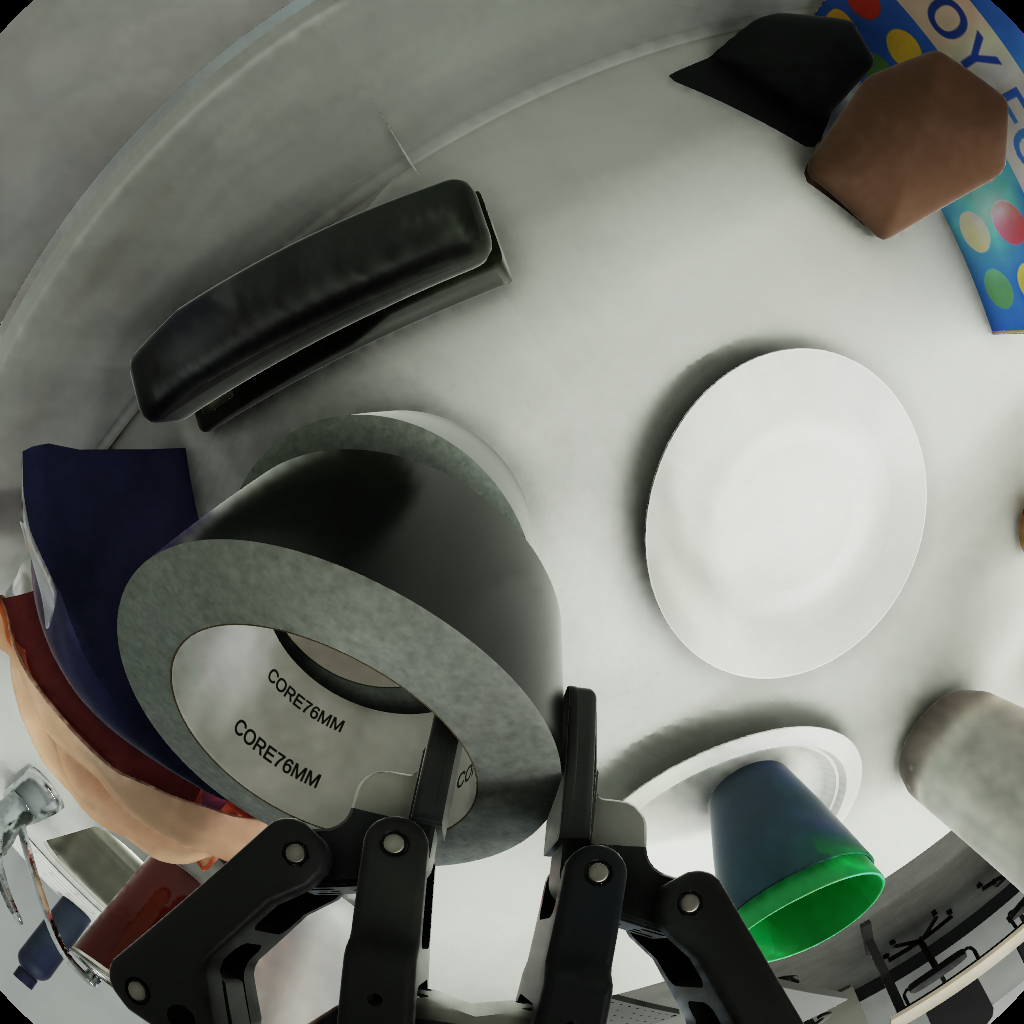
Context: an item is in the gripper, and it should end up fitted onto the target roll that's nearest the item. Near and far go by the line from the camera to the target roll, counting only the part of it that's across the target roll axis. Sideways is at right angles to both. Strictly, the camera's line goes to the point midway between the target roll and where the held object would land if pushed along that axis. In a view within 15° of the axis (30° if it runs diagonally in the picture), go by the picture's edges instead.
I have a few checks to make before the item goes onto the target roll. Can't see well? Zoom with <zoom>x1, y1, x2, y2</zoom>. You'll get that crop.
<zoom>50, 340, 600, 890</zoom>
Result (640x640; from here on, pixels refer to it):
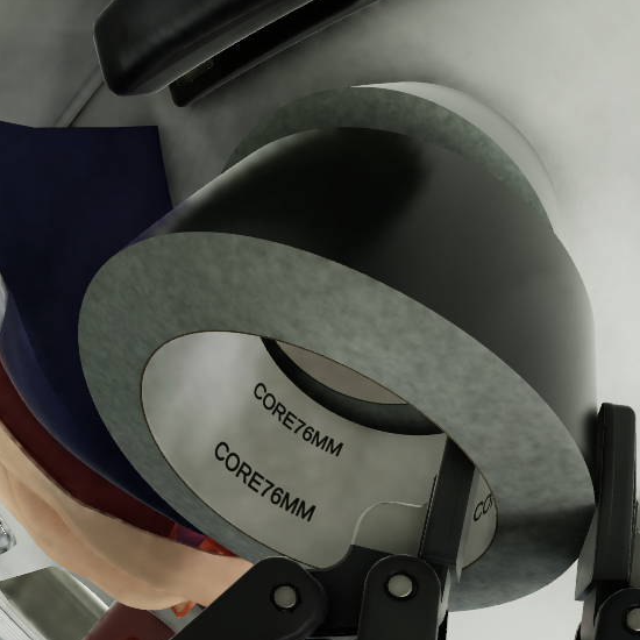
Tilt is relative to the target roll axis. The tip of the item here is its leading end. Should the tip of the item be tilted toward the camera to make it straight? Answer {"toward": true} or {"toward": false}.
{"toward": false}
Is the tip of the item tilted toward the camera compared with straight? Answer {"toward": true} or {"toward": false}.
{"toward": true}
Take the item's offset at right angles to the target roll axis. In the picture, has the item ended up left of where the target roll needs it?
No
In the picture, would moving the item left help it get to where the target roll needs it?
Yes
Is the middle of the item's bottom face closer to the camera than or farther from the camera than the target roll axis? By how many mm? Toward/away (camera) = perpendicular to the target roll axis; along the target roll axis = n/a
3.5 mm farther
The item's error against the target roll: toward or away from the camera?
Away
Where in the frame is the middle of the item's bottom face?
[377, 335]
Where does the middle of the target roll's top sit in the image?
[366, 286]
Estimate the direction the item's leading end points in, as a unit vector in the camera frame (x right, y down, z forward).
[0.08, -0.41, 0.91]
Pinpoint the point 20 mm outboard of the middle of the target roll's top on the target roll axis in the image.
[340, 316]
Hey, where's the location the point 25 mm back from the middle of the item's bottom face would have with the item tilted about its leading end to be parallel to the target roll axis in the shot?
[344, 383]
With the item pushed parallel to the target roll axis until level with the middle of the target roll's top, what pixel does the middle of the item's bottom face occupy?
[389, 318]
